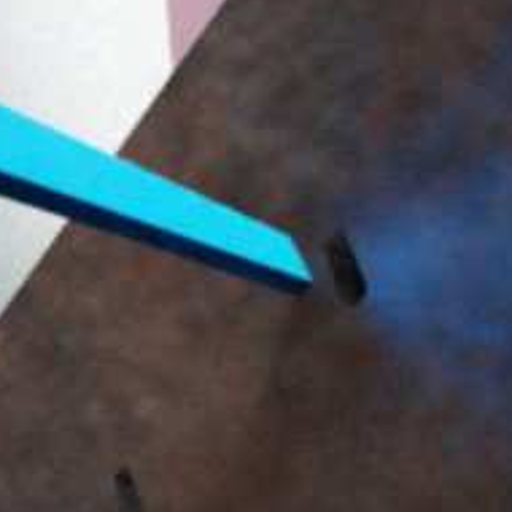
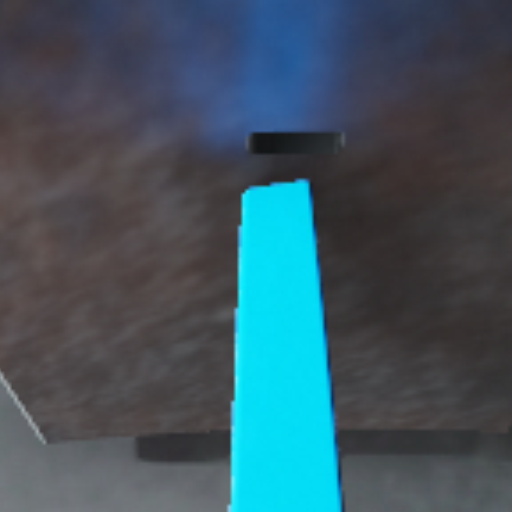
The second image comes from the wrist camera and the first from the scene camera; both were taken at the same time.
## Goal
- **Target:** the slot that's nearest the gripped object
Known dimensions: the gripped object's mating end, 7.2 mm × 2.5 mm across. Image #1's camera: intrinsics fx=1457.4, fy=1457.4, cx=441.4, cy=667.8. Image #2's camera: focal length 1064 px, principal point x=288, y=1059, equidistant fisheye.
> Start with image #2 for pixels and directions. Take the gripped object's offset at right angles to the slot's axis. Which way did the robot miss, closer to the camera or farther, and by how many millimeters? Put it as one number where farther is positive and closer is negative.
+2.9 mm

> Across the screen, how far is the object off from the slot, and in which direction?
1.6 mm to the left

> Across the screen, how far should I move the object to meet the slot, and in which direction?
1.6 mm to the right

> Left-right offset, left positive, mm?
1.6 mm

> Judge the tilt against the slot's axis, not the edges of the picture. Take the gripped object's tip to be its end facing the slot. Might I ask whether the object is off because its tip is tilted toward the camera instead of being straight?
No

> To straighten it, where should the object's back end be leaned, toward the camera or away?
It should be leaned away from the camera.

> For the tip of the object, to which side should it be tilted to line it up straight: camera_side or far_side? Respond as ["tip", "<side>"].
["tip", "camera_side"]
